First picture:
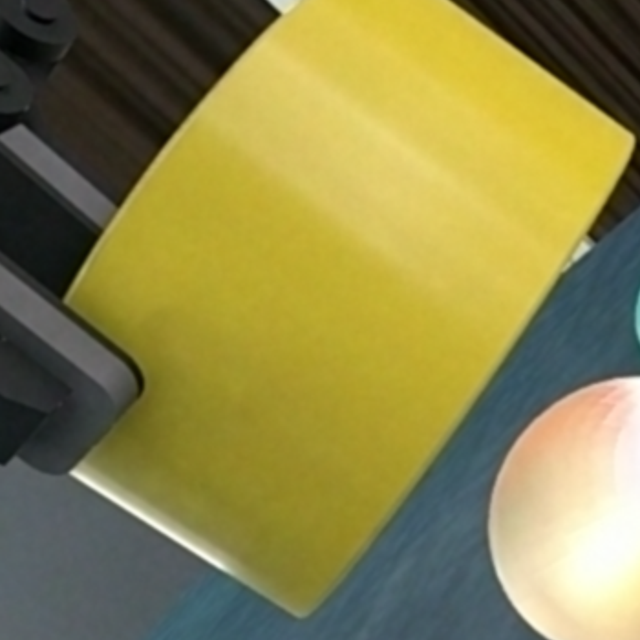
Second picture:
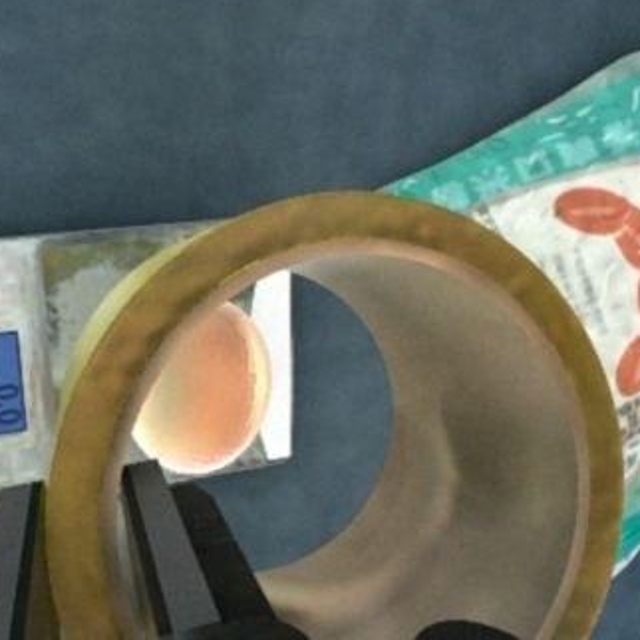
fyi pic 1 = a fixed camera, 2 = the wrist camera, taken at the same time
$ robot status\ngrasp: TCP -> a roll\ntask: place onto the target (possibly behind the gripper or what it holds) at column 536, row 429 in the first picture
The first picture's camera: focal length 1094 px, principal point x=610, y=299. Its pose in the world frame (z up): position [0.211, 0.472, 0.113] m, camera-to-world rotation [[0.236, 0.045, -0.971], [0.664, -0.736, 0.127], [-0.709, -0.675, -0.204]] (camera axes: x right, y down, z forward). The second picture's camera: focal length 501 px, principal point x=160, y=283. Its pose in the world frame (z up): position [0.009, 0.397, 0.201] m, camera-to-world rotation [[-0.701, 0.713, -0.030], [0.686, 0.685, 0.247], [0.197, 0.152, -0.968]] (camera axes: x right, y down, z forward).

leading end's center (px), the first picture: x=470, y=368
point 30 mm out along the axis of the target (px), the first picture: x=410, y=315
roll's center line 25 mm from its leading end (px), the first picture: x=354, y=289
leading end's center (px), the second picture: x=254, y=419
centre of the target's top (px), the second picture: x=217, y=415
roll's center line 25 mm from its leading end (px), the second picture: x=294, y=449
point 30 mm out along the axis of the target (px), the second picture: x=256, y=467
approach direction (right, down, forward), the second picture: [-0.20, -0.15, 0.97]
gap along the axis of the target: 15 mm
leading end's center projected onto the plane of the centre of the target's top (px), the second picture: x=235, y=398
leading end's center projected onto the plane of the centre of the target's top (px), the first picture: x=530, y=421

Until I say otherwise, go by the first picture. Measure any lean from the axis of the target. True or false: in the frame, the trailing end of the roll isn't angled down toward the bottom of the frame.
False

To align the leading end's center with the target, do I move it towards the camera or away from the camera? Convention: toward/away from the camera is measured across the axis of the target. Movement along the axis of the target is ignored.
towards

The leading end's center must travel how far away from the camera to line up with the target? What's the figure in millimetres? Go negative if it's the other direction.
-7

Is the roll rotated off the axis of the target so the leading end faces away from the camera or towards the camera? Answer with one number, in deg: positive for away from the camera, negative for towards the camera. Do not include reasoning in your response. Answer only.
-5

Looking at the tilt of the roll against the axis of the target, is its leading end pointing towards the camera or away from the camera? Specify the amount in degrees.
5° towards
